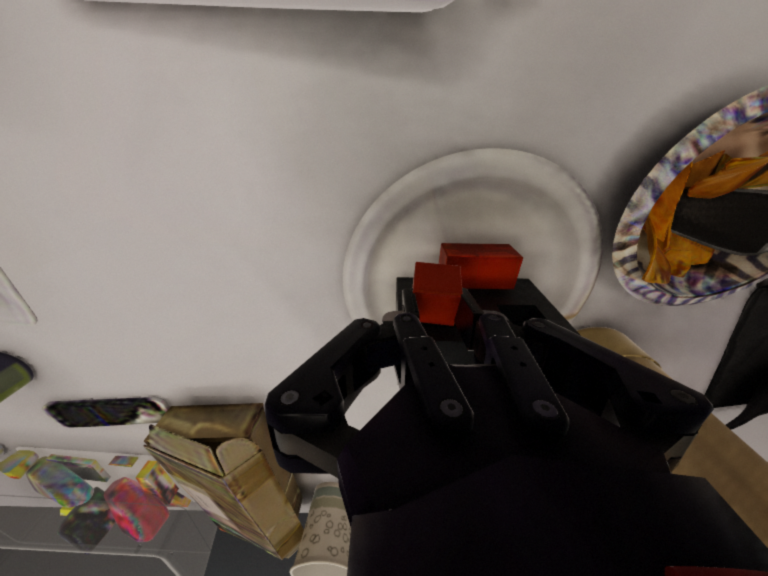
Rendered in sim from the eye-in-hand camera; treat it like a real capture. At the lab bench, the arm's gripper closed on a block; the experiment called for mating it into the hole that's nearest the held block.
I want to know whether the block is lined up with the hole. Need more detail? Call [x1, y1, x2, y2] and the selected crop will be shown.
[380, 260, 490, 370]
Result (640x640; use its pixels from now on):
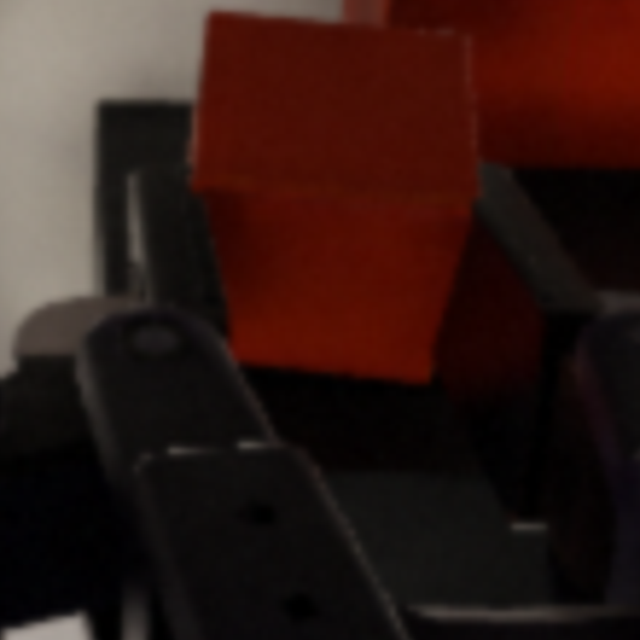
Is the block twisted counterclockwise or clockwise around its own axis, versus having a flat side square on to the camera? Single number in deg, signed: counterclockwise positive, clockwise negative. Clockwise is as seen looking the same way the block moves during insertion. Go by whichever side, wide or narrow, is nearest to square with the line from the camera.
7.8
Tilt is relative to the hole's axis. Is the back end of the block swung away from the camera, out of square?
No
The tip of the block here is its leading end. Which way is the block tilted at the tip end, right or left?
Left
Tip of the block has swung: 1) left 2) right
1
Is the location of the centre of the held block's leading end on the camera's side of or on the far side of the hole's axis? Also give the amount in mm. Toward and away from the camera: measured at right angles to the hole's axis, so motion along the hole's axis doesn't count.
Camera's side, 9 mm
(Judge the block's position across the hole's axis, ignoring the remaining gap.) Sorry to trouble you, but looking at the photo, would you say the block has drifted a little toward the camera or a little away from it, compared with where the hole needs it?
toward
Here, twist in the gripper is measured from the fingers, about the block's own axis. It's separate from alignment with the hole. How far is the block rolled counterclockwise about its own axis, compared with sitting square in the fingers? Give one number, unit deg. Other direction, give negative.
-7.4
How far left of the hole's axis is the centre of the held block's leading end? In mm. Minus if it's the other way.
7
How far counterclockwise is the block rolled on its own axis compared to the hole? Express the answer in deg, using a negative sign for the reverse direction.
-6.7
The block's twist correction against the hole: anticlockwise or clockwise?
The twist correction is anticlockwise.
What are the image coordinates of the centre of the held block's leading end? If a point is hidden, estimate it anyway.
(301, 277)
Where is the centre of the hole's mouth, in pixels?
(356, 320)
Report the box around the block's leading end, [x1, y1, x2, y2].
[170, 179, 429, 387]
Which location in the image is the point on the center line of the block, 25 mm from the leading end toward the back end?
(332, 127)
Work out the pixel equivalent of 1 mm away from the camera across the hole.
4.6
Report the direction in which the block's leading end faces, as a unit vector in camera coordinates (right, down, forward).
[0.00, 0.69, 0.72]
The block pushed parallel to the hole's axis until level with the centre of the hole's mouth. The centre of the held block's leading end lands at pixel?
(292, 354)
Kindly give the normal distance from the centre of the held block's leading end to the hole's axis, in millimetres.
11 mm
